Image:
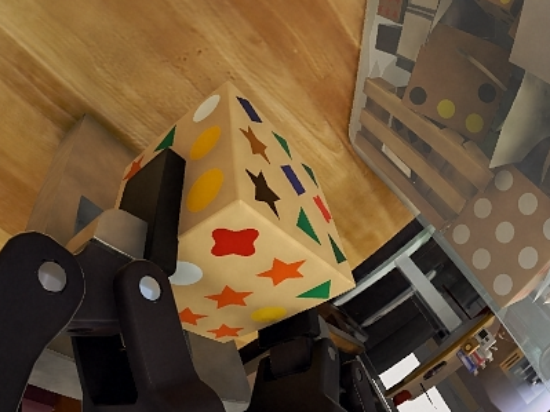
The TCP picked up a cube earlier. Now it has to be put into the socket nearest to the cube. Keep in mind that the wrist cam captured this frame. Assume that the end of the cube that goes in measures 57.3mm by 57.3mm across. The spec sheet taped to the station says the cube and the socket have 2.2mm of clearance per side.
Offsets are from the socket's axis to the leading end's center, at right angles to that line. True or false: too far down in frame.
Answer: True

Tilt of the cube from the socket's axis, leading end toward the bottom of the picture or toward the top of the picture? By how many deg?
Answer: Up, 4.3°

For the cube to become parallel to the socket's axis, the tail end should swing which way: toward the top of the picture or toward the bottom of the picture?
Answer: Up

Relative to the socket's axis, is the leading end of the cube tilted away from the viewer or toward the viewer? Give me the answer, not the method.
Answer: Away

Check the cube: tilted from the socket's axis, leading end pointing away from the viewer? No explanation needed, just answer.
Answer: Yes

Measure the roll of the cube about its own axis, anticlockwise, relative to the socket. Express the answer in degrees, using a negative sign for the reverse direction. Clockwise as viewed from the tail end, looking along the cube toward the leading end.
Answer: -1.0

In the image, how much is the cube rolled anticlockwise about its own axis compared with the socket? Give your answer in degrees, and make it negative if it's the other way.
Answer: -1.0

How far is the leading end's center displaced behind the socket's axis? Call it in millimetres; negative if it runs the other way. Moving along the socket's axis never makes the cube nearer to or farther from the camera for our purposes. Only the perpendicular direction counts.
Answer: -3

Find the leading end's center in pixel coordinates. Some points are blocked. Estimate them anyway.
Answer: (169,257)

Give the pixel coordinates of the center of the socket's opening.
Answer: (132,277)

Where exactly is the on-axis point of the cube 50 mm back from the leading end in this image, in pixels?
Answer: (273,192)

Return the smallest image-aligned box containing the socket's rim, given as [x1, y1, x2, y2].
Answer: [62, 193, 194, 360]

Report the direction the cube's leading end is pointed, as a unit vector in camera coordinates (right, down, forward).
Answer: [-0.78, 0.53, 0.34]

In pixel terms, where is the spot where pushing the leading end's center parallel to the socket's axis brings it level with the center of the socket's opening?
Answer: (133,285)

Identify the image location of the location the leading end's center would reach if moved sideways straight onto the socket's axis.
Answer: (167,249)
